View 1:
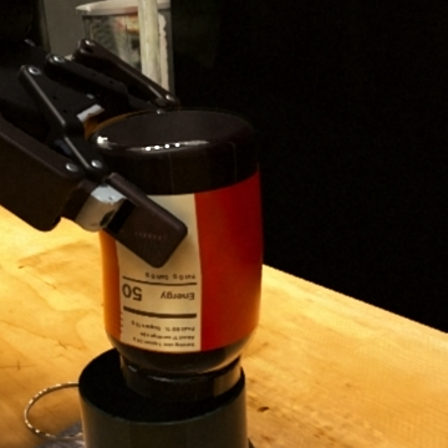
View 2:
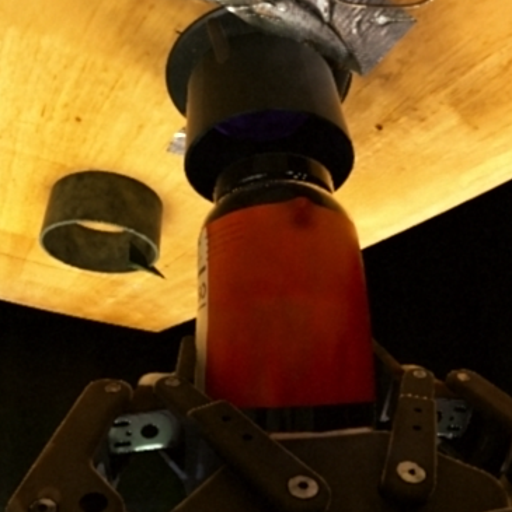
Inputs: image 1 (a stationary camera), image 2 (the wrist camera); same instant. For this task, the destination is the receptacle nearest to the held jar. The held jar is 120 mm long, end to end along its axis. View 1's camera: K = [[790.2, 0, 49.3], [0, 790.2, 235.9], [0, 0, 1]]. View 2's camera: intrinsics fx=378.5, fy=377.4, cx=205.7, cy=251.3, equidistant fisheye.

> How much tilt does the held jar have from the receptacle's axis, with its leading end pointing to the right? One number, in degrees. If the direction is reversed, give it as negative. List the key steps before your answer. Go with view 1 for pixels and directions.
Leading end at (180, 369)
50 mm back along its center line: (175, 273)
If it were straight, that would be at (173, 273)
The difference has a component of 1.7 px to the right
At about 2.23 px/mm, that's 1.7 / 2.23 = 0.8 mm
Its tail end leans asin(0.8 / 50) = 1° that way, so its leading end points to the left
Answer: -1
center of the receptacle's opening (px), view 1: (160, 376)
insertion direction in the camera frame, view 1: [0.12, 0.93, 0.34]
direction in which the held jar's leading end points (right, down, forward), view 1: [0.10, 0.93, 0.35]
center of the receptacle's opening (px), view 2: (270, 170)
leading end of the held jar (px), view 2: (273, 189)
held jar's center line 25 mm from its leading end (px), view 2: (276, 235)
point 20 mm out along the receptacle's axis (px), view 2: (273, 206)
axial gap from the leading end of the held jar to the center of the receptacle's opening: 3.9 mm
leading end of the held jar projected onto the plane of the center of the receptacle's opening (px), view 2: (272, 182)
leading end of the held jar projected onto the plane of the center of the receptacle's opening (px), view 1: (180, 376)
